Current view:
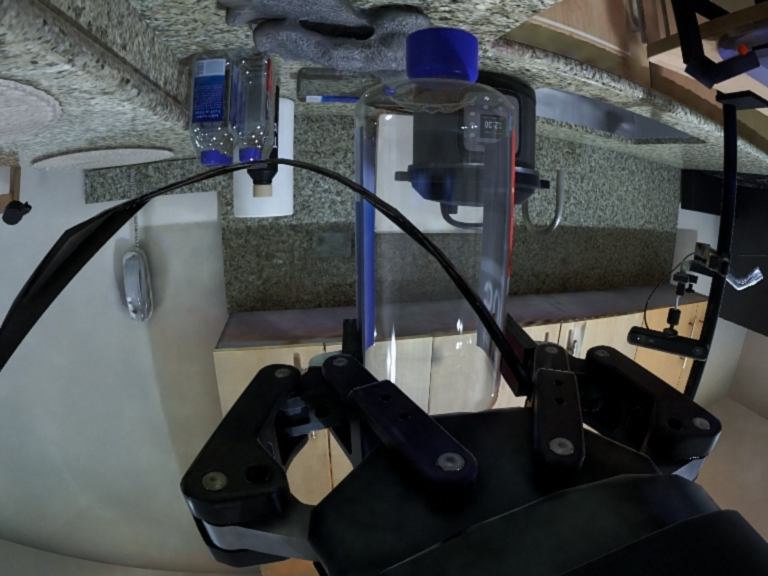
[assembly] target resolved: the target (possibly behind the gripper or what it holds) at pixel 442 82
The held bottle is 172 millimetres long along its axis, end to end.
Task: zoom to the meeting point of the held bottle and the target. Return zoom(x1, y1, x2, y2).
zoom(320, 30, 610, 320)
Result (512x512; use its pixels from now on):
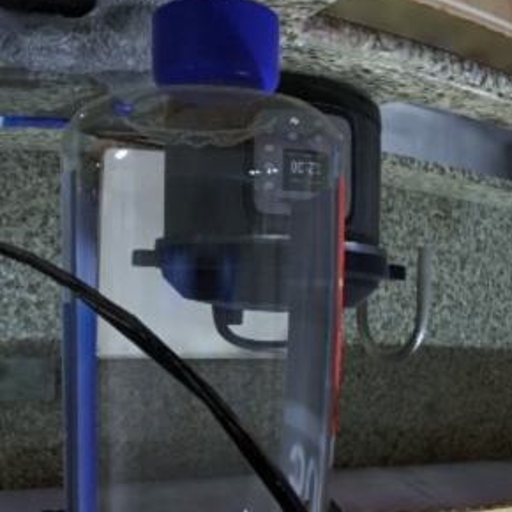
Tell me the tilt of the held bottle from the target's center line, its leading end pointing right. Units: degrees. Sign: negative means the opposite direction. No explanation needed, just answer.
-1
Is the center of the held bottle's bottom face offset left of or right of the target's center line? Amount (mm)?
4.0 mm left
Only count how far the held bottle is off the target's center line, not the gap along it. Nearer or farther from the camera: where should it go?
farther
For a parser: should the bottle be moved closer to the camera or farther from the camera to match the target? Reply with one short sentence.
It should be moved farther from the camera.
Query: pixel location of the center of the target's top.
(216, 93)
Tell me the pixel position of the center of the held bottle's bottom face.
(198, 111)
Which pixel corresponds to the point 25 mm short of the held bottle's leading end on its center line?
(199, 215)
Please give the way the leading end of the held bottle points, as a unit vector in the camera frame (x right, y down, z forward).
[0.00, -0.97, -0.25]
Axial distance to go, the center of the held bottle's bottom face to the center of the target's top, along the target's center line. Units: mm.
6.3 mm
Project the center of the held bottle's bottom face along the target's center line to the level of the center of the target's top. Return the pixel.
(199, 86)
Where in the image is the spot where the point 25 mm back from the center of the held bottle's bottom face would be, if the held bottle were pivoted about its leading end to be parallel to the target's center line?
(197, 215)
